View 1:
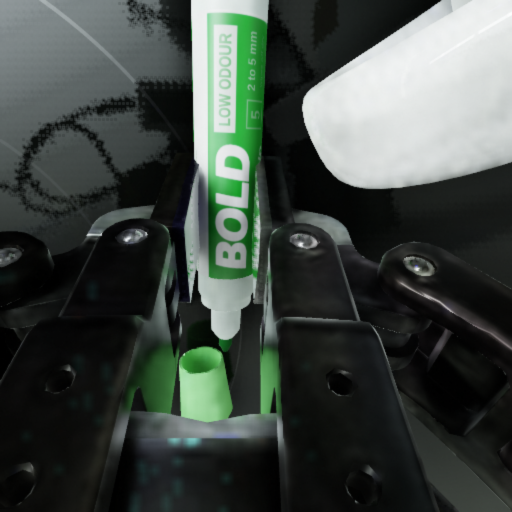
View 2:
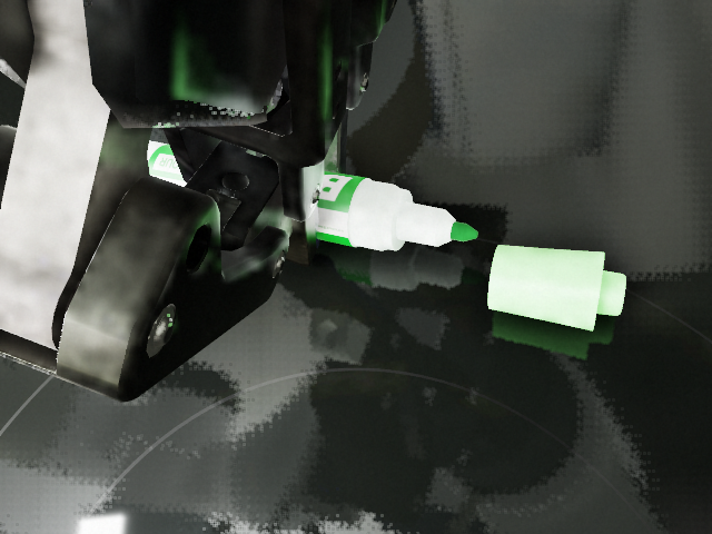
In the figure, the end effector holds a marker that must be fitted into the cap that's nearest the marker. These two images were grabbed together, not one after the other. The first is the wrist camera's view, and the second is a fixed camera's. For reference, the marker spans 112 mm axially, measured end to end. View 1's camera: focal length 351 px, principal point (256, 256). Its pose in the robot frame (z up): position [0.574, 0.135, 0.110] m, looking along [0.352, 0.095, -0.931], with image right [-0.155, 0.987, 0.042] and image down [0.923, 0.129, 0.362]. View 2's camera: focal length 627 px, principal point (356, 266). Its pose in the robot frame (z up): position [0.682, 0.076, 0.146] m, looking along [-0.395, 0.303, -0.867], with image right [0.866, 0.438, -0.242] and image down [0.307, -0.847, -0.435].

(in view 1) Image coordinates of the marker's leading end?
(225, 350)
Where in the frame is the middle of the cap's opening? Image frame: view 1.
(201, 359)
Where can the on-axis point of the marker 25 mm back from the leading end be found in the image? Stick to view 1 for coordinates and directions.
(226, 282)
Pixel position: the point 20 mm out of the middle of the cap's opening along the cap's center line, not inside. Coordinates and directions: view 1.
(195, 309)
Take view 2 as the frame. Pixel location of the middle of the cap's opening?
(494, 276)
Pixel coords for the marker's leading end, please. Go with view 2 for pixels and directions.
(477, 235)
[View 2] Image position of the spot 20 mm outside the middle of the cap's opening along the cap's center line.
(412, 265)
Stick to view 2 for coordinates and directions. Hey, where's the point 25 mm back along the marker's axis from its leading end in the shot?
(380, 216)
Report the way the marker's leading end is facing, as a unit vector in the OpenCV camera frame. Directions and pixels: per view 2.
[0.91, 0.21, -0.36]
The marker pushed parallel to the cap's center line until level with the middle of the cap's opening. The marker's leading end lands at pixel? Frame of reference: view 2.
(500, 237)
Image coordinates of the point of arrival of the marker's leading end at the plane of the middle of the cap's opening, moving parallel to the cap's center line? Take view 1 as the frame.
(226, 364)
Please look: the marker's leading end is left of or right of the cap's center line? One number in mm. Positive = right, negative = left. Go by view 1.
8.3
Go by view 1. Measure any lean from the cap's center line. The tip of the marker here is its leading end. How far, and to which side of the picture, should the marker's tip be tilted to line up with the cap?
5° to the right
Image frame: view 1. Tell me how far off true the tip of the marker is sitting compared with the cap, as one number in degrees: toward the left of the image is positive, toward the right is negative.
5°
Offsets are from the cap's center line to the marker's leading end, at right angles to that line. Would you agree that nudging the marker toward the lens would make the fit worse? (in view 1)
Yes
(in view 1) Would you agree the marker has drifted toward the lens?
Yes
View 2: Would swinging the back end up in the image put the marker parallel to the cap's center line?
no
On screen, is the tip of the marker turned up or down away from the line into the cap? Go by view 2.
down
